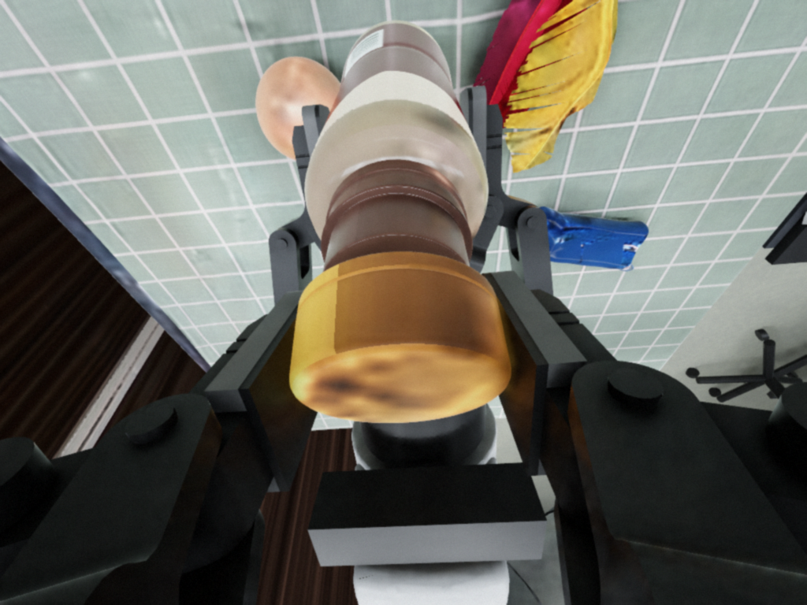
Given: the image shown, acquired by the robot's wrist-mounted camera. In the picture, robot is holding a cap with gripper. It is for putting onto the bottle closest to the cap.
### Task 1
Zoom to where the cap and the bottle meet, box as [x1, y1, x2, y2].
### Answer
[230, 160, 540, 470]
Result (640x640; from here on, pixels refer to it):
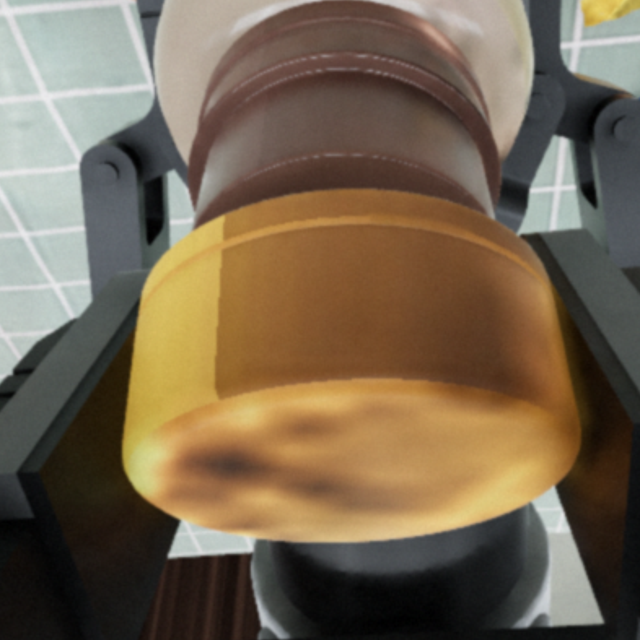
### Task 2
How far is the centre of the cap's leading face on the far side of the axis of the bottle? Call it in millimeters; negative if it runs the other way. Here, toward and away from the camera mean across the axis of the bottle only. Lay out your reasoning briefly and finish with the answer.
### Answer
Leading end at [347, 324], bottle at [345, 283]
Gap along the axis ≈ 7.8 mm
Pushed straight on, it lands at [346, 269]
Its miss has a component of 14.5 px nearer to the camera
Scale that way ≈ 6.51 px/mm
Offset = 14.5 / 6.51 = 2.2 mm
Answer: -2.2
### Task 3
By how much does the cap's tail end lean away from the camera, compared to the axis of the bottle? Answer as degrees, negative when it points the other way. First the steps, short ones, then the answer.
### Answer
Leading end at [347, 324]
10 mm back along its center line: [351, 416]
If it were straight, that would be at [349, 407]
The difference has a component of 10.0 px further from the camera
At about 6.25 px/mm, that's 10.0 / 6.25 = 1.6 mm
Its tail end leans asin(1.6 / 10) = 9° that way, so its leading end points nearer to the camera
Answer: 9
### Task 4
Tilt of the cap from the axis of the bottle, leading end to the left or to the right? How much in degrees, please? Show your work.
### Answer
Leading end at [347, 324]
10 mm back along its center line: [351, 416]
If it were straight, that would be at [349, 407]
The difference has a component of 2.5 px to the right
At about 11.03 px/mm, that's 2.5 / 11.03 = 0.2 mm
Its tail end leans asin(0.2 / 10) = 1° that way, so its leading end points to the left
Answer: Left, 1°
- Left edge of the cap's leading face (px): [146, 331]
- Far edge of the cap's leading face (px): [348, 409]
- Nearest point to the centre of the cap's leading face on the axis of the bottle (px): [345, 338]
